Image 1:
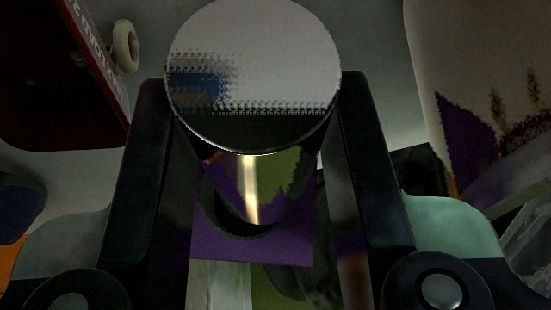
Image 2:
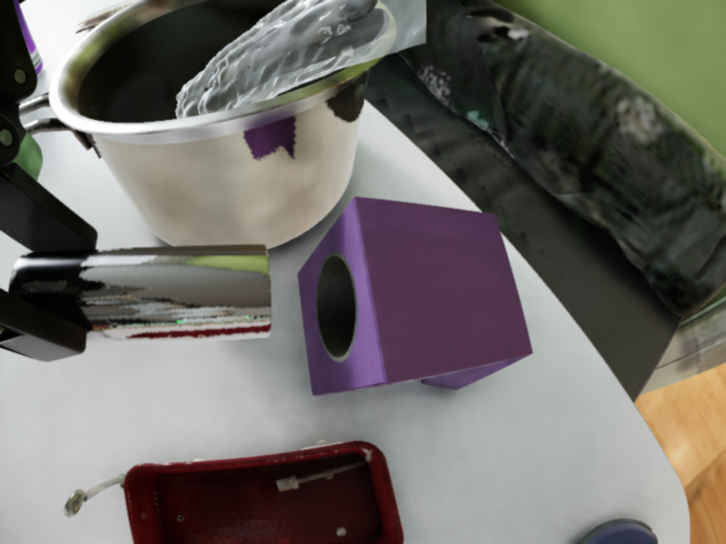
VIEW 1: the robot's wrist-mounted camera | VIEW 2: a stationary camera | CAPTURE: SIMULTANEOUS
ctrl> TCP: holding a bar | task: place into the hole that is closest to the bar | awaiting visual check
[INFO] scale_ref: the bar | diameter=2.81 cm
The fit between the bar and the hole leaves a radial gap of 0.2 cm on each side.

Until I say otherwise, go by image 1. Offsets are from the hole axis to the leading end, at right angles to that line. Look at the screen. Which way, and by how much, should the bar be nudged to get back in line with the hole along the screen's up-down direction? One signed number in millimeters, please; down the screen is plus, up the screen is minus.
+1 mm

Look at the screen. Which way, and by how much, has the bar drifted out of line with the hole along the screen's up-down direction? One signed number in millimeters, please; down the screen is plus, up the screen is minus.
-1 mm

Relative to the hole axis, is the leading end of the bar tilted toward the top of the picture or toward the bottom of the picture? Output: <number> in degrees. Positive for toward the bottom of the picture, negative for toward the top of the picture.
4.8

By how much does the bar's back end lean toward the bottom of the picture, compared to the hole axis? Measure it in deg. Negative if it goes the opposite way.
-4.8
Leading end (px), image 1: [261, 180]
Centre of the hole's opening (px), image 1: [246, 190]
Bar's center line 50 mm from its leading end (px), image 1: [257, 127]
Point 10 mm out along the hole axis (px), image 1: [244, 187]
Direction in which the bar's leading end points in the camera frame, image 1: [-0.01, 0.27, 0.96]
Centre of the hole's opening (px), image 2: [333, 306]
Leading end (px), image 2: [265, 290]
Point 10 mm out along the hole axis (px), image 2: [303, 307]
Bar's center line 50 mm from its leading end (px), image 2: [105, 296]
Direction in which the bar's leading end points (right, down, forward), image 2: [0.93, -0.03, 0.37]
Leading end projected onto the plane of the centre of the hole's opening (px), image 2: [329, 289]
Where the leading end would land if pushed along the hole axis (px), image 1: [263, 188]
